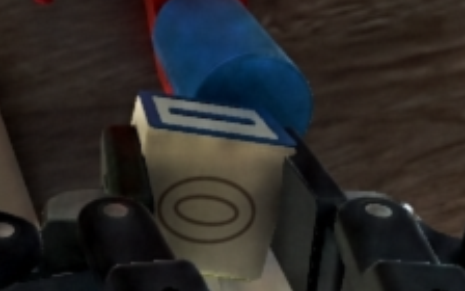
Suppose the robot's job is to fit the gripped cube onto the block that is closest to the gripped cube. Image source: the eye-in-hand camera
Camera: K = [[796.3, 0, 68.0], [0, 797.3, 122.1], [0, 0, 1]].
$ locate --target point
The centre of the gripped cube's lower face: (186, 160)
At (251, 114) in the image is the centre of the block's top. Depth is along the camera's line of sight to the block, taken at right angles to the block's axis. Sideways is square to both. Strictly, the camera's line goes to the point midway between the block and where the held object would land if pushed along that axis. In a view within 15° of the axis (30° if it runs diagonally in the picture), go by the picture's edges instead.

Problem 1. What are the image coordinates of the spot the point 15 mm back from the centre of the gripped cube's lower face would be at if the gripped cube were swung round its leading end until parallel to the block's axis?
(199, 193)
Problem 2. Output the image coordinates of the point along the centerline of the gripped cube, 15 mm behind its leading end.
(197, 185)
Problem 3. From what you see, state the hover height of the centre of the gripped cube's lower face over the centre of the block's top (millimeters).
4 mm
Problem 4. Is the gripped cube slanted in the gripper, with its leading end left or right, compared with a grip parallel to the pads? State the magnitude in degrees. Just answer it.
0°
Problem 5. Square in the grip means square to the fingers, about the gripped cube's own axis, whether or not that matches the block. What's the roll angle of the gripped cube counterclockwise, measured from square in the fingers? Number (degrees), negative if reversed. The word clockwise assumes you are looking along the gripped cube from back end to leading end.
-9
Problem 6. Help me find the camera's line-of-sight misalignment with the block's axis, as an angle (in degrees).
29°
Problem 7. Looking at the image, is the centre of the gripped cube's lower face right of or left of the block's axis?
Left
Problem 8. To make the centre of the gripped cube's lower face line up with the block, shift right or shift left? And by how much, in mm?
Right, 18 mm
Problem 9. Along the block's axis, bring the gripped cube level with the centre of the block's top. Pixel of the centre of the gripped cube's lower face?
(183, 151)
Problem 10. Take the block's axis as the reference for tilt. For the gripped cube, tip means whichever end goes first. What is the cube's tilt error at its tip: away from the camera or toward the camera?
The tip is off by 7° away from the camera.
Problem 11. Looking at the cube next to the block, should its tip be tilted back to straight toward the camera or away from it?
Its tip should be tilted back toward the camera.
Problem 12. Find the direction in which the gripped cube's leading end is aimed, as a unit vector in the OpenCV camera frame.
[-0.02, -0.30, 0.95]
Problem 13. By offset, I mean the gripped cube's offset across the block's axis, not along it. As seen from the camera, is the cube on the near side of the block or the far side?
far
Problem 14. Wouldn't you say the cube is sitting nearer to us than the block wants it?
No
